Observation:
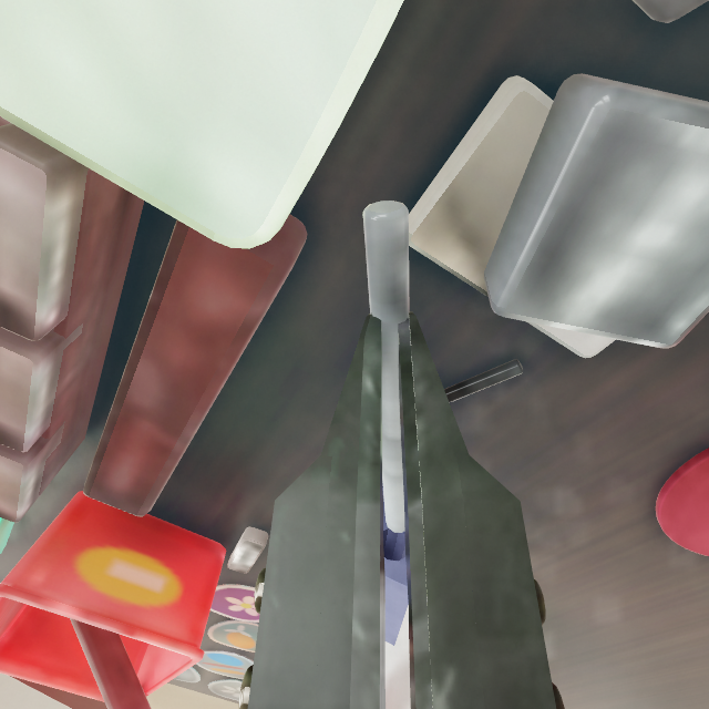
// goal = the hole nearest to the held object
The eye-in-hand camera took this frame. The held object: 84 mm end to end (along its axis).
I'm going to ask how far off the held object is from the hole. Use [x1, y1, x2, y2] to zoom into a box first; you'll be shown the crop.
[300, 420, 470, 590]
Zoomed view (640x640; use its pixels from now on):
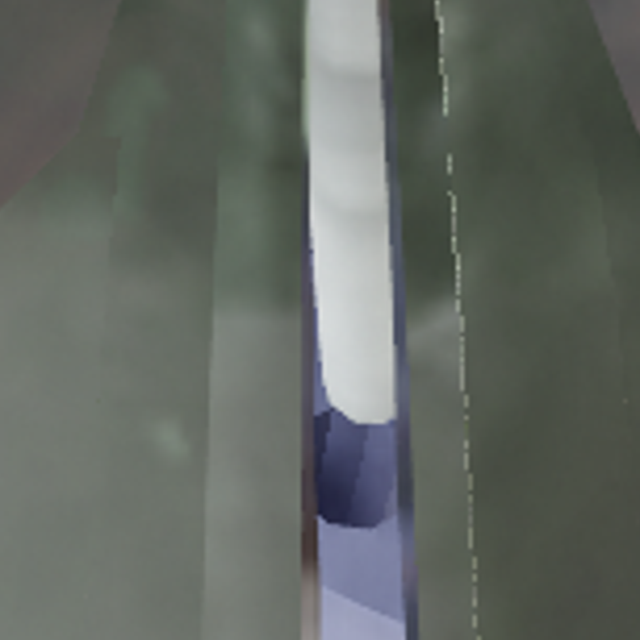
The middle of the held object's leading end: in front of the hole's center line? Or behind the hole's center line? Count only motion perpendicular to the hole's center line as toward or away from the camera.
Behind
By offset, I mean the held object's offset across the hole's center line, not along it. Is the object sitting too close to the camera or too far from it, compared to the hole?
Too far
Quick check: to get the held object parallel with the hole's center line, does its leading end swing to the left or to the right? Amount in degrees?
Left, 7.9°
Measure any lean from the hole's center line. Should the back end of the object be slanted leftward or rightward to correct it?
It should be slanted rightward.
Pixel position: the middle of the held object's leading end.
[370, 385]
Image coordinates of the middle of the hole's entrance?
[351, 466]
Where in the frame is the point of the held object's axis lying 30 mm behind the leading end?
[359, 112]
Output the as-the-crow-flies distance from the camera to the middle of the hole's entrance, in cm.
12.9 cm
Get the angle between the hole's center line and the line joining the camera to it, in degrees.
28.7°
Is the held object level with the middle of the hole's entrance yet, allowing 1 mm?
No
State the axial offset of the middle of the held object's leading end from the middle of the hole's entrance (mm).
8.2 mm
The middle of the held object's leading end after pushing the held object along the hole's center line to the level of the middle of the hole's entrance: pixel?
[356, 445]
